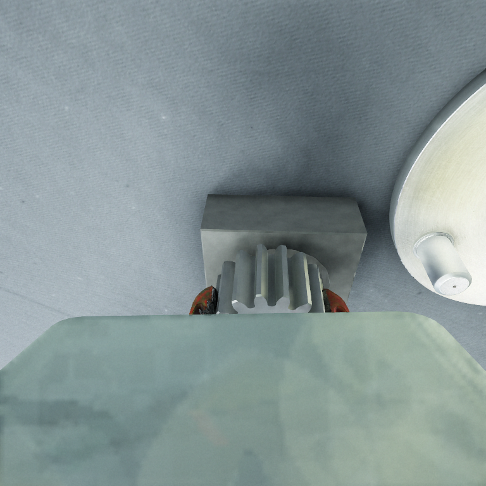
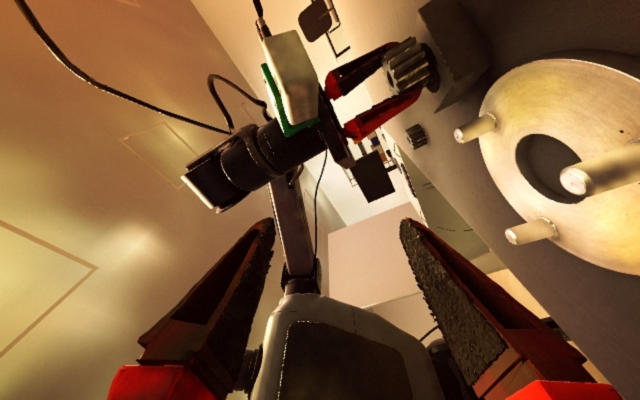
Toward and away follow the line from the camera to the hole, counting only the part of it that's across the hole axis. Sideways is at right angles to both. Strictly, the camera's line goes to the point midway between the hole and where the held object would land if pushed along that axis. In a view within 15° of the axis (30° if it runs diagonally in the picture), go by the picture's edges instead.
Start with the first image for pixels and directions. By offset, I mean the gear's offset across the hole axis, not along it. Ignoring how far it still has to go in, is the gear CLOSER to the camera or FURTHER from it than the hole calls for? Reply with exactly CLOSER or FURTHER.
CLOSER
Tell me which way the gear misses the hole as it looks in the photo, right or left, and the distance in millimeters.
Left, 4.3 millimeters
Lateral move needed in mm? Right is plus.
4.3 mm
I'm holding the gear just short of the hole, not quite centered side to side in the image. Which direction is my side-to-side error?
Leftward.
